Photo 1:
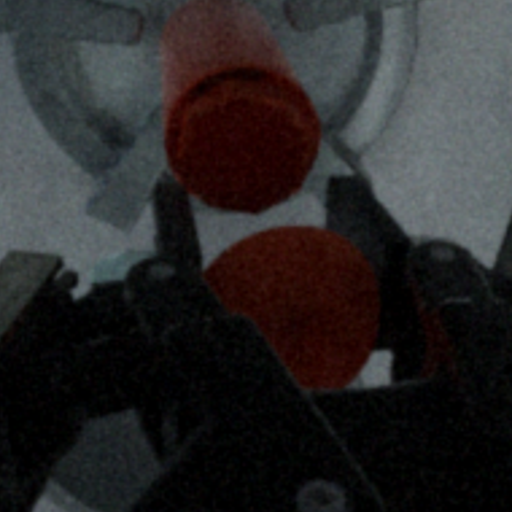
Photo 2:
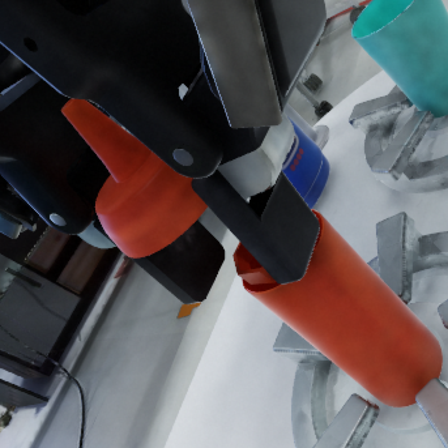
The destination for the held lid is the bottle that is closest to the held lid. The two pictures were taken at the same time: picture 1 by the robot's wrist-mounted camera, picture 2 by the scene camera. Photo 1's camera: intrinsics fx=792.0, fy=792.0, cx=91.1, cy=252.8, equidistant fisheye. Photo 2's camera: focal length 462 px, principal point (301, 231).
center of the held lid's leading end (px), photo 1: (283, 306)
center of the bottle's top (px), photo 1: (246, 155)
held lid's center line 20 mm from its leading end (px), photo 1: (305, 379)
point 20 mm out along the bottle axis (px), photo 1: (252, 202)
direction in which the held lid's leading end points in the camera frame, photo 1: [0.00, -0.55, 0.84]
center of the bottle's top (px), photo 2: (265, 236)
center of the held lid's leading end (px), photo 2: (175, 201)
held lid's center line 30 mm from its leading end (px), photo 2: (73, 115)
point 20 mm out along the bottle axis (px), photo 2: (218, 198)
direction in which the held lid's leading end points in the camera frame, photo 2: [0.58, 0.58, 0.57]
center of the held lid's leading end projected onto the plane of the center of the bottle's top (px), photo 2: (266, 269)
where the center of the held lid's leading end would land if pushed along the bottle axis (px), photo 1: (268, 215)
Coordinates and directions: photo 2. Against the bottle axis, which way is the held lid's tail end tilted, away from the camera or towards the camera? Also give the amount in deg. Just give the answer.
towards, 4.6°
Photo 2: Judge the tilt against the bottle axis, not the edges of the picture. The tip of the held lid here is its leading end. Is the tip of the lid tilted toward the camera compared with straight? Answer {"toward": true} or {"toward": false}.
{"toward": false}
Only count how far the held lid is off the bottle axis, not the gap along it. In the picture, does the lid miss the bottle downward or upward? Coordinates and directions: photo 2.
It misses downward in the picture.
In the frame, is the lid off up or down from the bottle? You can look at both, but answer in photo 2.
down
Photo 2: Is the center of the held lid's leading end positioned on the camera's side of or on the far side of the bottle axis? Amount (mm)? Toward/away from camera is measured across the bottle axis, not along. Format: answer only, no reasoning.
camera's side, 13.4 mm
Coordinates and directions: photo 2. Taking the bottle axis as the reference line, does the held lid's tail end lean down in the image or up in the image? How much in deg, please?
up, 3.4°
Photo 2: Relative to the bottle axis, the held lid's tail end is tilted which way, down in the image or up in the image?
up
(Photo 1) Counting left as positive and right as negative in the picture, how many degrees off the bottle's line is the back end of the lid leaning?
-5.6°
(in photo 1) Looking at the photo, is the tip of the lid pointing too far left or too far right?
It's pointing too far left.
